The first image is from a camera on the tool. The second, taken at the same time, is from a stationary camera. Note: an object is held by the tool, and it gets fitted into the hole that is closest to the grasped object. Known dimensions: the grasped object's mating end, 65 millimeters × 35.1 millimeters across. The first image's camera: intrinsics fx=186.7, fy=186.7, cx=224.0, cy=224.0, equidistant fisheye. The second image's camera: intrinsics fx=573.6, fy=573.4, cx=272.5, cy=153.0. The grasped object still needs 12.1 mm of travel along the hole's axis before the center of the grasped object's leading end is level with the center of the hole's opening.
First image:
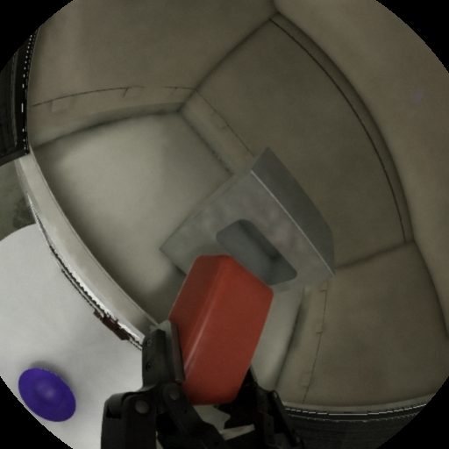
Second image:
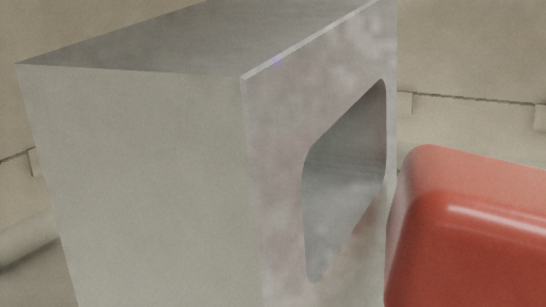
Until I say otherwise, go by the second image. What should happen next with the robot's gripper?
Tilt the object's rear end 6° up in the image and 17° closer to the camera, pivoting on its leading end. Roll it 13° counterclockwise, as seen from its rear end. Shift the object 11.2 mm up in the image and 3.8 mm closer to the camera. Then guide it straight in.
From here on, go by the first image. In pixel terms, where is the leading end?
[239, 271]
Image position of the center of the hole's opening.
[257, 257]
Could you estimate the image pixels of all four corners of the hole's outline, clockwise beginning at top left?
[211, 236], [245, 214], [301, 276], [265, 287]
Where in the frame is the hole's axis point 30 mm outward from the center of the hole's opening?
[245, 290]
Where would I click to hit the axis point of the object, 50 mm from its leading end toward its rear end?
[214, 336]
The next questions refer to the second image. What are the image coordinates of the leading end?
[394, 218]
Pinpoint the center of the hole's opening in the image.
[352, 170]
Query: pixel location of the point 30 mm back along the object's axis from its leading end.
[509, 247]
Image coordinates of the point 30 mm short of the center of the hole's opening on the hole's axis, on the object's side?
[467, 185]
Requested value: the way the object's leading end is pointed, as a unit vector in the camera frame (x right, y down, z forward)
[-0.96, -0.23, 0.15]
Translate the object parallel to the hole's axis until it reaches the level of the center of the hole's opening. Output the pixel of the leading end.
[350, 211]
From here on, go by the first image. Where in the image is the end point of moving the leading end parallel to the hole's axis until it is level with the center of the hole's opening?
[244, 260]
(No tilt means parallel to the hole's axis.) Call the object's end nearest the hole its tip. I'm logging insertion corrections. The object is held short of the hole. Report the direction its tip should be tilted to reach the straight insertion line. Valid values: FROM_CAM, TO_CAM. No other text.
FROM_CAM
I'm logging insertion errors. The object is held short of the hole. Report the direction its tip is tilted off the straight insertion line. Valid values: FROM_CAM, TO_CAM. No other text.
TO_CAM
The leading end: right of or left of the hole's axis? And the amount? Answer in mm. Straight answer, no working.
left, 8.2 mm
